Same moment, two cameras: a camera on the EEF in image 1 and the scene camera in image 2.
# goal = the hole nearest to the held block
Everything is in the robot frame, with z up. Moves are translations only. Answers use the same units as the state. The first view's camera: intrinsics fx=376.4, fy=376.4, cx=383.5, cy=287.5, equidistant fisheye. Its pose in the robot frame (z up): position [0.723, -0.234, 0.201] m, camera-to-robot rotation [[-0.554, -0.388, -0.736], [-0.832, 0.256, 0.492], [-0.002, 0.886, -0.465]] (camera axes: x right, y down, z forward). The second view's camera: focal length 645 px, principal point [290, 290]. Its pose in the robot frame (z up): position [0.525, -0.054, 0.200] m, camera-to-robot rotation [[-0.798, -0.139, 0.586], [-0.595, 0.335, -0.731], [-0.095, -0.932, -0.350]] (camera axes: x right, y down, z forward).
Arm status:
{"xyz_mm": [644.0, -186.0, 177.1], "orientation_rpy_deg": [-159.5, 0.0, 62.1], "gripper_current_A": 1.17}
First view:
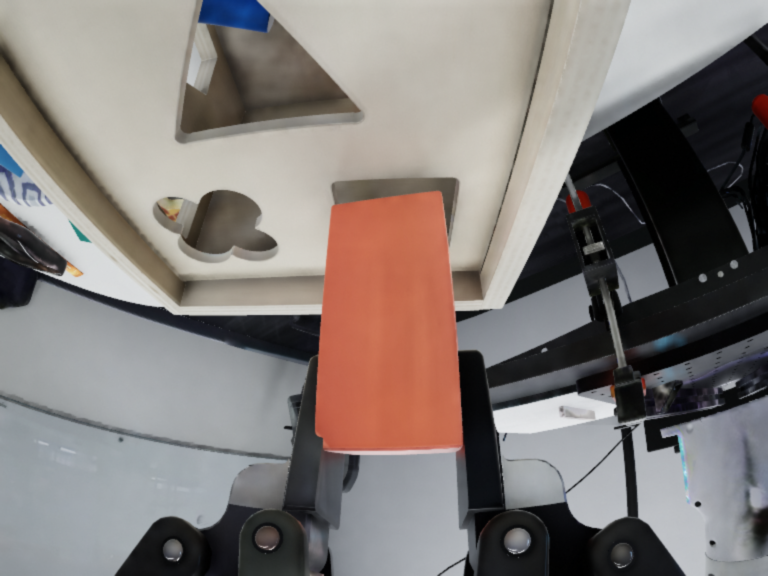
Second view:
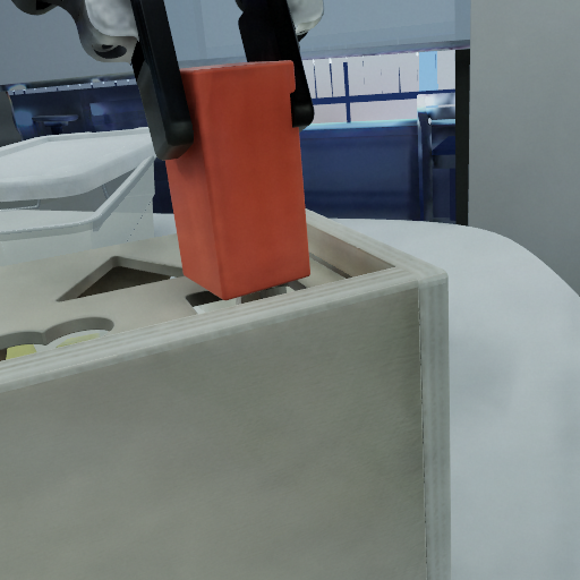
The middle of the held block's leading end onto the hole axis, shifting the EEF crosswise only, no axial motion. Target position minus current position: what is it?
[-3.8, 1.7, 0.0]

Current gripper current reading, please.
1.17 A
